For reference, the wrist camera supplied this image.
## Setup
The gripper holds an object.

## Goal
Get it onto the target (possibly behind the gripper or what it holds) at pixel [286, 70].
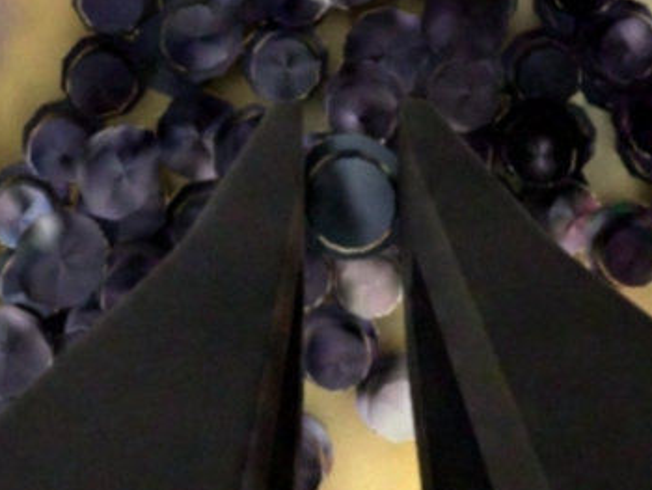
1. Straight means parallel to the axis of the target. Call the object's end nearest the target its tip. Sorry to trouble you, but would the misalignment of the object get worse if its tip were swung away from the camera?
Yes
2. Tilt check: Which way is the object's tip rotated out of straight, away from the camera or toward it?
The tip is rotated 13° away from the camera.
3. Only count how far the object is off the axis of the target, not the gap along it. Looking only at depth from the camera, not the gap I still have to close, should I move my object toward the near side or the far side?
Toward the near side.
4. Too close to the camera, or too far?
Too far.
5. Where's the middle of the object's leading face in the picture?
(349, 194)
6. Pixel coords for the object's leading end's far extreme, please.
(360, 257)
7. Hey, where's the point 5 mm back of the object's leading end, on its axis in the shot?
(351, 203)
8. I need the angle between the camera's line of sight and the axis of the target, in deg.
17
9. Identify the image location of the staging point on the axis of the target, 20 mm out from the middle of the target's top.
(290, 118)
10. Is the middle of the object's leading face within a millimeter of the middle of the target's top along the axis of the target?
no
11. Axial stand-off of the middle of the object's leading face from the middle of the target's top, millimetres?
35 mm
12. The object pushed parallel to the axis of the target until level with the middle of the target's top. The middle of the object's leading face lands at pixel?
(327, 91)
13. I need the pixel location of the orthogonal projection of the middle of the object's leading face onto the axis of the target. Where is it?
(295, 166)
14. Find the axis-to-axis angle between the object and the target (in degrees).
13
